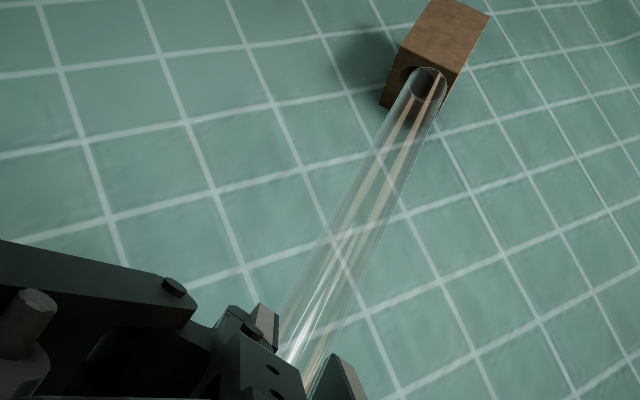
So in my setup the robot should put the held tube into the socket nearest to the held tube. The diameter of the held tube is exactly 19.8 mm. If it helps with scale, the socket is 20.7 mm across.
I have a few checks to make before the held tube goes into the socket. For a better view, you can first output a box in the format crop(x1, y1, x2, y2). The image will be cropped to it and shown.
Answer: crop(310, 0, 520, 210)
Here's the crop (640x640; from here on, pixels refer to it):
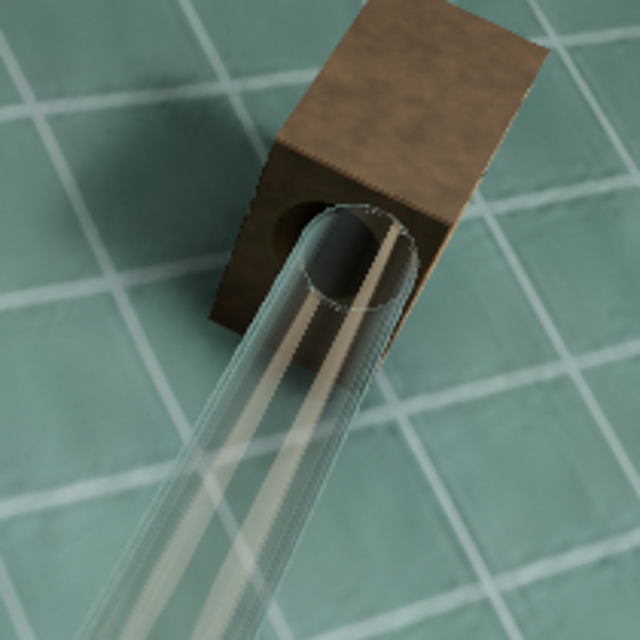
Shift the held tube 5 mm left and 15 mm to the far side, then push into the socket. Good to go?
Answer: No. Swing the held tube's back end 13° to the far side, pivoting on its leading end. Then make that move, and slide it straight in.
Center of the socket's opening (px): [326, 250]
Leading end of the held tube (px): [357, 259]
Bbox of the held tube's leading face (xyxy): [298, 203, 418, 312]
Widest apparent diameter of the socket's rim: 117 px
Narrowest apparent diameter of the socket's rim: 88 px
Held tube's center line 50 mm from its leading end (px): [276, 422]
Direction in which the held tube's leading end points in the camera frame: [0.37, -0.61, 0.70]
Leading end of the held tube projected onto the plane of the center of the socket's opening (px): [388, 206]
